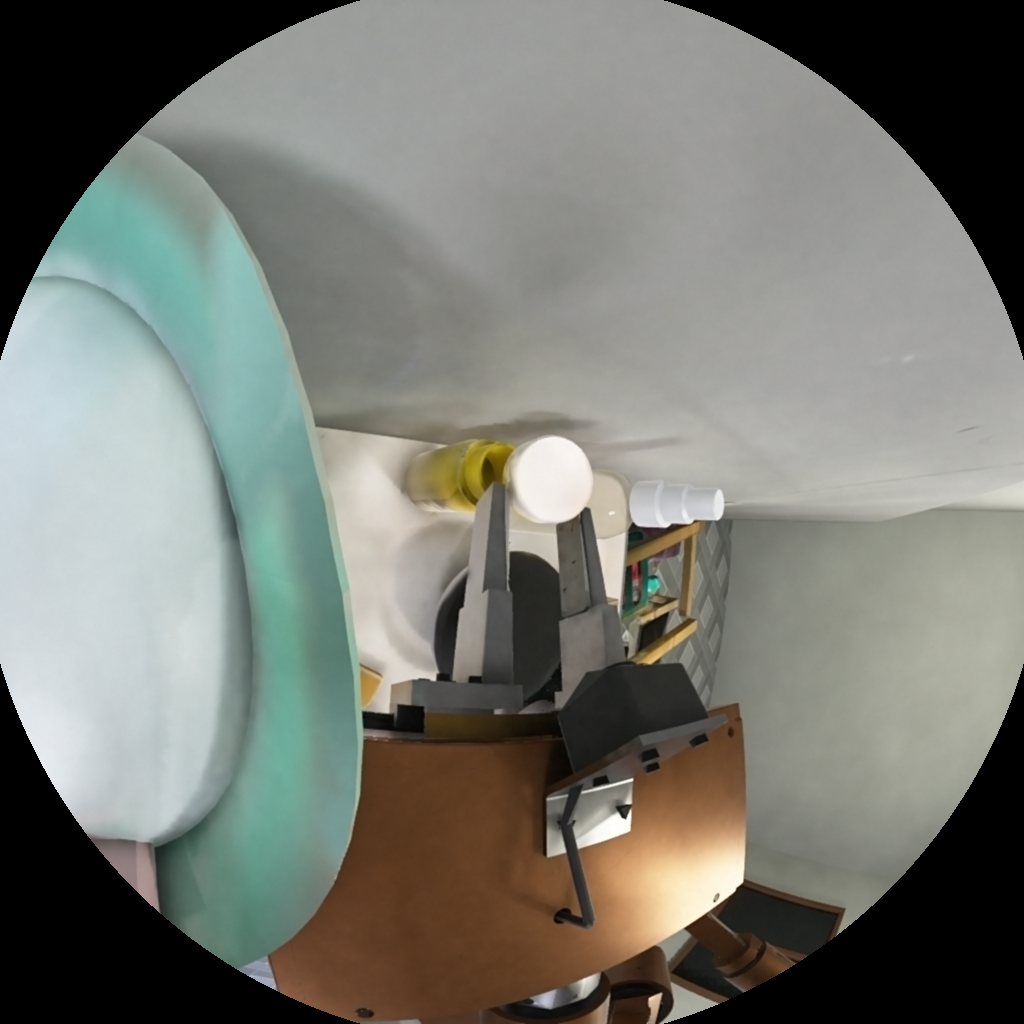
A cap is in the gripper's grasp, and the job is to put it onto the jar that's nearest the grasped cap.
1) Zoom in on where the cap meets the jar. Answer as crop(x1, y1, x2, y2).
crop(470, 390, 620, 540)
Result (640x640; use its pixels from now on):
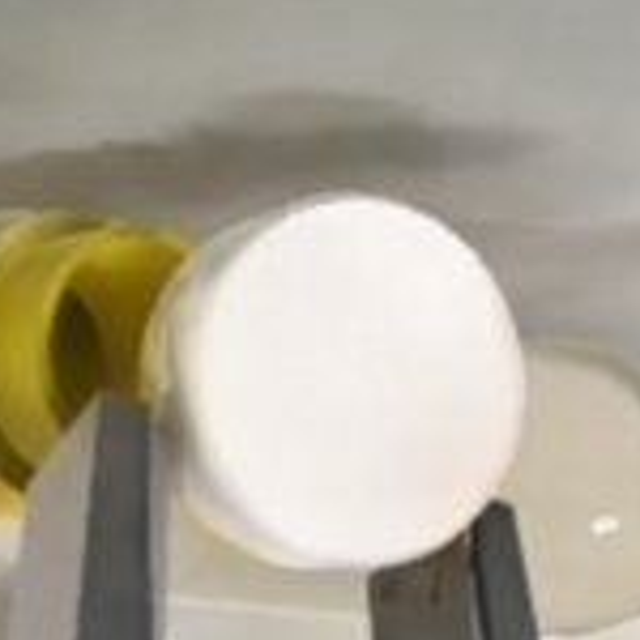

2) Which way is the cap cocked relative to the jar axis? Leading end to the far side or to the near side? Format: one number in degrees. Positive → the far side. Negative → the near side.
19

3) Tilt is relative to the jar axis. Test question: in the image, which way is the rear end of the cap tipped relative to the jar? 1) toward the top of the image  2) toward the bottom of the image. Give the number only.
1

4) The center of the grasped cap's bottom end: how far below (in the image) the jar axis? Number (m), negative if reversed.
0.0049

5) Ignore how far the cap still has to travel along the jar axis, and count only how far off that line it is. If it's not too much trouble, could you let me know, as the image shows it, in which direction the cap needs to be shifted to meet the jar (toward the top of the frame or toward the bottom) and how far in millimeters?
Toward the top of the frame, 4.9 mm

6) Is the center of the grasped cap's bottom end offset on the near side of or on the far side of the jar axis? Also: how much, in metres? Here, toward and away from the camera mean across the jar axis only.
0.0002 m to the far side
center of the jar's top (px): [144, 352]
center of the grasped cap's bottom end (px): [301, 390]
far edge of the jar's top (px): [243, 344]
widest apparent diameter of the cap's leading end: 351 px
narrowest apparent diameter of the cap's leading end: 318 px
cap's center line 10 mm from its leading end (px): [350, 381]
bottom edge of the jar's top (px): [157, 481]
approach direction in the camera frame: [-0.62, -0.01, 0.79]
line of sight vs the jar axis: 37°
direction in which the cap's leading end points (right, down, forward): [-0.33, 0.00, 0.94]
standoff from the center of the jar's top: 0.0223 m
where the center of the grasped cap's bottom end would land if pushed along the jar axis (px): [150, 401]
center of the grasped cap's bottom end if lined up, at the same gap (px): [295, 335]
